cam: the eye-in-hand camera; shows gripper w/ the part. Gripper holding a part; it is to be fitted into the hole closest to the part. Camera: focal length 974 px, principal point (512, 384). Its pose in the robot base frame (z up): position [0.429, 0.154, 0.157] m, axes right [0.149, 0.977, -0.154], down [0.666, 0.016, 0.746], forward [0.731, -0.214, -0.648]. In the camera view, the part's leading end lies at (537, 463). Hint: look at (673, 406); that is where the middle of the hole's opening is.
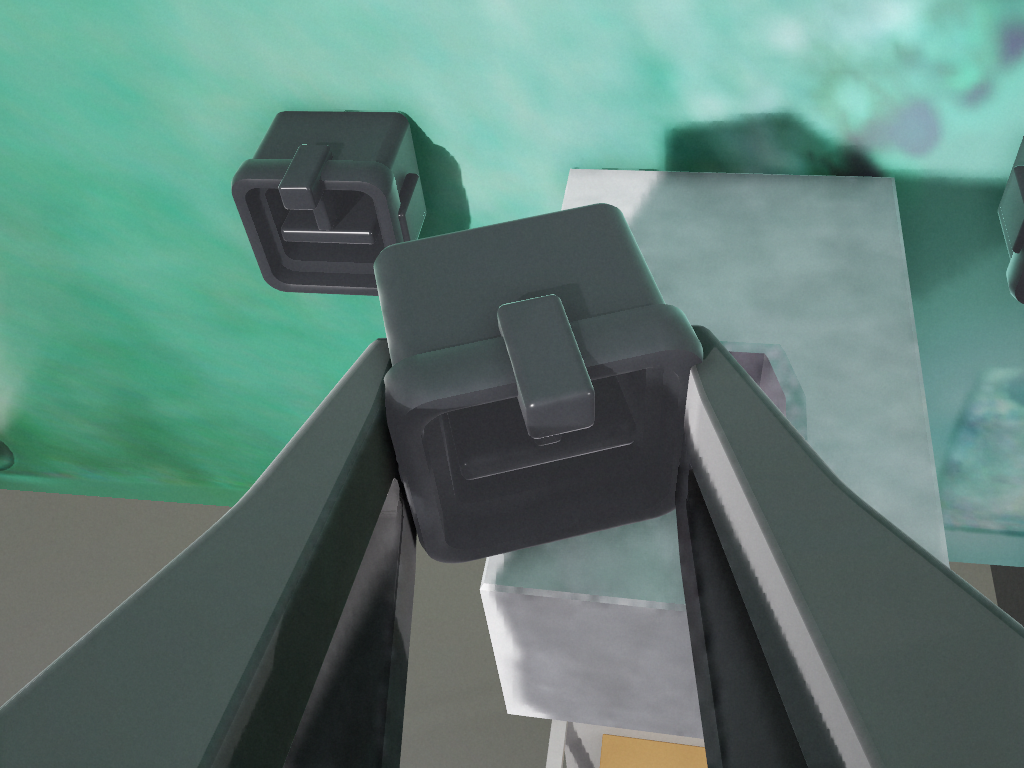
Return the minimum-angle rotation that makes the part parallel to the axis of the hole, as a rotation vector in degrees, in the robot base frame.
[0, -1, 1]

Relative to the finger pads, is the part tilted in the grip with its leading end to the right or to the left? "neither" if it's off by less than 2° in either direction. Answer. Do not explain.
neither

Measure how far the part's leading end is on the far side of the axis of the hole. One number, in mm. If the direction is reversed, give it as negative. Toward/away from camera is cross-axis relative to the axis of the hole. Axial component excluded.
-27

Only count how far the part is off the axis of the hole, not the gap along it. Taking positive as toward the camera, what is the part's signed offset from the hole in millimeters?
+27 mm

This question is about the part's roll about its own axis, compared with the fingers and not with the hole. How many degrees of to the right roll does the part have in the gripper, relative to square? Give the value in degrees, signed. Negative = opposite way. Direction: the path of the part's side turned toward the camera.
+13

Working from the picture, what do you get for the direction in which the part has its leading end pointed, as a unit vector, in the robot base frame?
[1.00, -0.08, -0.01]

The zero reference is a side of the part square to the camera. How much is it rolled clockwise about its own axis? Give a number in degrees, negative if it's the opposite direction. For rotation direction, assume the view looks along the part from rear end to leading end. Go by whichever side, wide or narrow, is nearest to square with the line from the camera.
-9

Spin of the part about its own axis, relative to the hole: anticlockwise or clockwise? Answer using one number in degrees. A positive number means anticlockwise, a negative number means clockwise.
+22

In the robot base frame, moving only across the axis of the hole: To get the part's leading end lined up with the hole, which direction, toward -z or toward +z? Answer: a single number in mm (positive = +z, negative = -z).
-29

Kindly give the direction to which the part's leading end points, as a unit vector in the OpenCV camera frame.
[0.07, 0.65, 0.75]

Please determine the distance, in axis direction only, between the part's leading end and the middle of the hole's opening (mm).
22 mm

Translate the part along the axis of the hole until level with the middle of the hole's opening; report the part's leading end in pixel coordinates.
(548, 561)

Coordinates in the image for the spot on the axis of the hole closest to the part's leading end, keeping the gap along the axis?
(678, 302)
